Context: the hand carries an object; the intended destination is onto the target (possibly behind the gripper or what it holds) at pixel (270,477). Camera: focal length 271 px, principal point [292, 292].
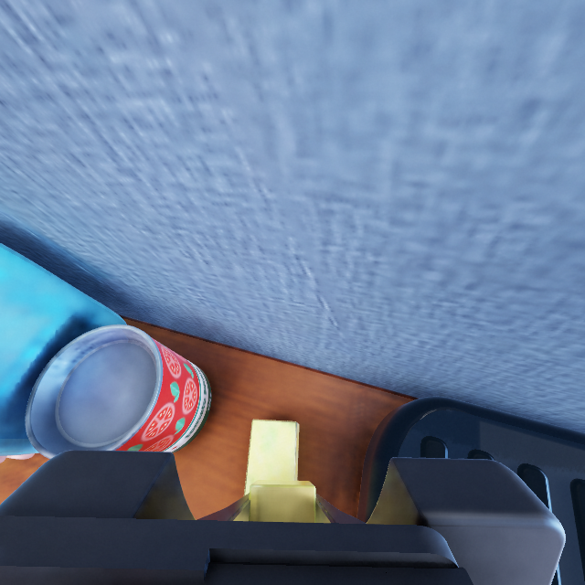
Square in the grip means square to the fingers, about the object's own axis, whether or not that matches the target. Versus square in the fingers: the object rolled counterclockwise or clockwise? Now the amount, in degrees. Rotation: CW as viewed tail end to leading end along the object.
counterclockwise, 1°

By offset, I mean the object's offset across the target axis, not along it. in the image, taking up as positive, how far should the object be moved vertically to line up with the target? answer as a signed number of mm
+14.7 mm

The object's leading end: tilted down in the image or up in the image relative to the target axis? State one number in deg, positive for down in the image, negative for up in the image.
3

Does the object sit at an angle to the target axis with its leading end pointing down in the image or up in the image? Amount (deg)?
down, 3°

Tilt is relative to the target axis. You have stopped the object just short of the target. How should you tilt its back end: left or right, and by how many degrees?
Left, 5°

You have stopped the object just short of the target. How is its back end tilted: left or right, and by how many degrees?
Right, 5°
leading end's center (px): [282, 517]
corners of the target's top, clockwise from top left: [251, 418], [297, 421], [292, 549], [237, 544]
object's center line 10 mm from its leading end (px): [282, 521]

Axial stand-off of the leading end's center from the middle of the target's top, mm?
Unclear when looking along the axis: about 6 to 26 mm. A side view would settle it.
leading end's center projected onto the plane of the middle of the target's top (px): [285, 509]
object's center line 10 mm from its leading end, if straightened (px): [280, 522]
